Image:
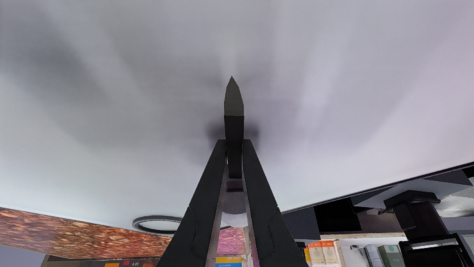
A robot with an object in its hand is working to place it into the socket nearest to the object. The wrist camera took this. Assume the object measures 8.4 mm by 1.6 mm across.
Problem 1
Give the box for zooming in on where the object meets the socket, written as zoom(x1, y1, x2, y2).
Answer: zoom(180, 130, 280, 230)
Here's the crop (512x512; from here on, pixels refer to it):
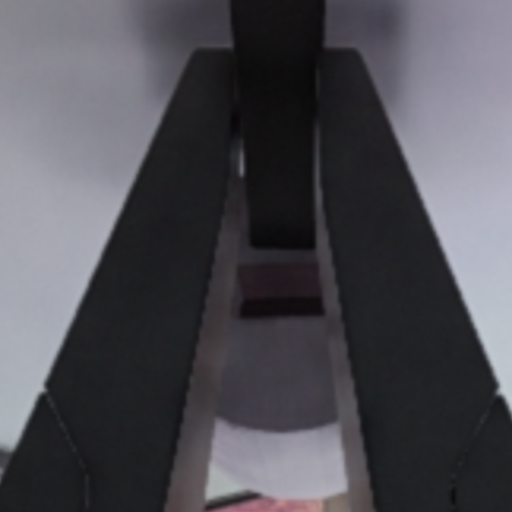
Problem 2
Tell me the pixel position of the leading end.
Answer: (283, 244)
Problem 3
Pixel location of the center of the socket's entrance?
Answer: (285, 289)
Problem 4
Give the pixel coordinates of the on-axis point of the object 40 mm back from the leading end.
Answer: (279, 65)
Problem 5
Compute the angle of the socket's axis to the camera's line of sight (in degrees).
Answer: 23°
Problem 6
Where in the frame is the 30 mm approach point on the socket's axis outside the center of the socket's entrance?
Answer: (264, 172)
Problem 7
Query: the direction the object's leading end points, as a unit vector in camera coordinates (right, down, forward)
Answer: [0.00, 0.59, 0.81]
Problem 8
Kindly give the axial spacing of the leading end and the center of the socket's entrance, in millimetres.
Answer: 4 mm
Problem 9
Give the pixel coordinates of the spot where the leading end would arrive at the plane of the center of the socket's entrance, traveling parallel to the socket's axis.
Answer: (285, 257)
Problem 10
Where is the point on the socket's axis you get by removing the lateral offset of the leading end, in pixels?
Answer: (283, 277)
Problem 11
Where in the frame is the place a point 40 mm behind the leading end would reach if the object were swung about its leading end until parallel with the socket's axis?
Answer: (252, 61)
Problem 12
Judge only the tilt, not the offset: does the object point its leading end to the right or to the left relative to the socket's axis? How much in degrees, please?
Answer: left, 4°
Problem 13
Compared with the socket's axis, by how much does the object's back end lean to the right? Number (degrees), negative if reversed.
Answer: 4
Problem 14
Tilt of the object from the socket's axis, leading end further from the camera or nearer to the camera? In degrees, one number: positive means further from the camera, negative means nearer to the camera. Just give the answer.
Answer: 1
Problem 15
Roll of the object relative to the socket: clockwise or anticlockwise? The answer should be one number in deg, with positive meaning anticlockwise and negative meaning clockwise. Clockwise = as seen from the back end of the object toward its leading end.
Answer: -3
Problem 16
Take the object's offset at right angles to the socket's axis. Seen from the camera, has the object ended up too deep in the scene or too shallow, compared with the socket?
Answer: Too deep
